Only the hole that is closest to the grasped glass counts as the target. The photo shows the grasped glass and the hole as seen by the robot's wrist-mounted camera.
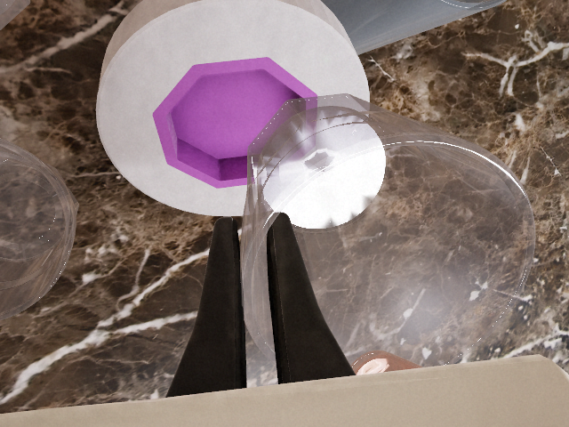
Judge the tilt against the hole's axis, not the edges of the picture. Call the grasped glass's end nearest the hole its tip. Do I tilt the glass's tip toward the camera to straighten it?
Yes.

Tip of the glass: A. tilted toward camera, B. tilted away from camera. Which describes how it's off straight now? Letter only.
B
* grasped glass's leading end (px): (319, 165)
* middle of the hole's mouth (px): (239, 131)
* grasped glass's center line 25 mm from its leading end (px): (333, 187)
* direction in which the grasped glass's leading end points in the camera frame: [-0.15, -0.45, 0.88]
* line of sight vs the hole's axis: 40°
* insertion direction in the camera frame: [-0.16, -0.76, 0.63]
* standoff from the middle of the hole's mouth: 34.4 mm
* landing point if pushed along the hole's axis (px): (305, 117)
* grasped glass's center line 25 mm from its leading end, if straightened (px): (331, 207)
